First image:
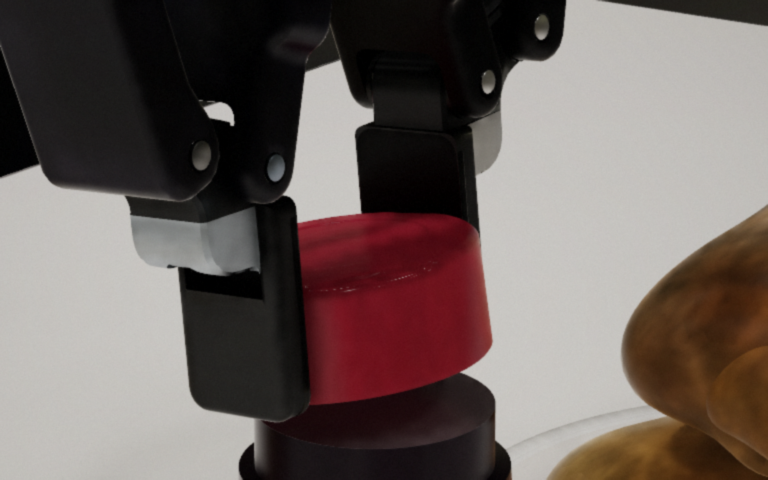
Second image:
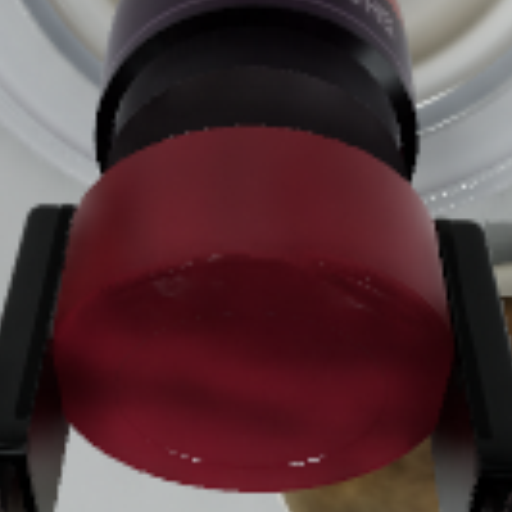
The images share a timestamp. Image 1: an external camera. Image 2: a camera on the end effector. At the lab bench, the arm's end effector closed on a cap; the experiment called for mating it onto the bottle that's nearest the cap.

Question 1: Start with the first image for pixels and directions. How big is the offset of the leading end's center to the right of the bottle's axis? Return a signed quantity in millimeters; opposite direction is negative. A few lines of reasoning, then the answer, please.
Leading end at x=351, y=360, bottle at x=374, y=402
Gap along the axis ≈ 6.6 mm
Pushed straight on, it lands at x=351, y=395
Its miss has a component of 22.6 px left
Scale that way ≈ 5.75 px/mm
Offset = 22.6 / 5.75 = 3.9 mm
So: -3.9
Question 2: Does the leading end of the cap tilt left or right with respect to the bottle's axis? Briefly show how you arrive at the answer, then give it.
Leading end at x=351, y=360
20 mm back along its center line: x=335, y=249
If it were straight, that would be at x=350, y=251
The difference has a component of 14.8 px left
At about 5.82 px/mm, that's 14.8 / 5.82 = 2.5 mm
Its back end leans asin(2.5 / 20) = 7° that way, so its leading end points right
So: Right
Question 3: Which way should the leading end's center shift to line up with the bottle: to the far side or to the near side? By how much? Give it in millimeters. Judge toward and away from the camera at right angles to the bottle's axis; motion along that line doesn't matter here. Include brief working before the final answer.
The first image: leading end at x=351, y=360, bottle at x=374, y=402
The second image: leading end at x=251, y=258, bottle at x=254, y=197
Let g be the gap along the axis, d the offset away from the first image's camera, and s the offset to the right in the first image
s ≈ -3.9 mm
In the first image it looks 7.3 mm out along the axis: 0.93 g + 0.37 d = 7.3
In the second image it looks -0.3 mm across the axis (right is positive): -0.81 d - 0.59 s = -0.3
Solving: g = 6.6 mm, d = 3.2 mm
So: Near side, 3.2 mm
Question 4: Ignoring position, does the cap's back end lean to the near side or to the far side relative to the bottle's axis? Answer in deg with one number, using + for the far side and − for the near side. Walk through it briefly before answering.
If it were straight, the cap would be seen about 69° from end-on
It's seen about 74° from end-on
Its back end leans 74 - 69 = 5° to the far side, so its leading end points to the near side
So: 5
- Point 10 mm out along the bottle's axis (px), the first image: x=374, y=348
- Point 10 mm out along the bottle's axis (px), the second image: x=253, y=246
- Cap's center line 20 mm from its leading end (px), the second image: x=250, y=389
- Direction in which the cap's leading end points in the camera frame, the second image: [0.03, -0.63, 0.78]
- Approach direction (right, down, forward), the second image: [0.04, -0.51, 0.86]
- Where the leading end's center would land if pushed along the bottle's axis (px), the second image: x=252, y=226
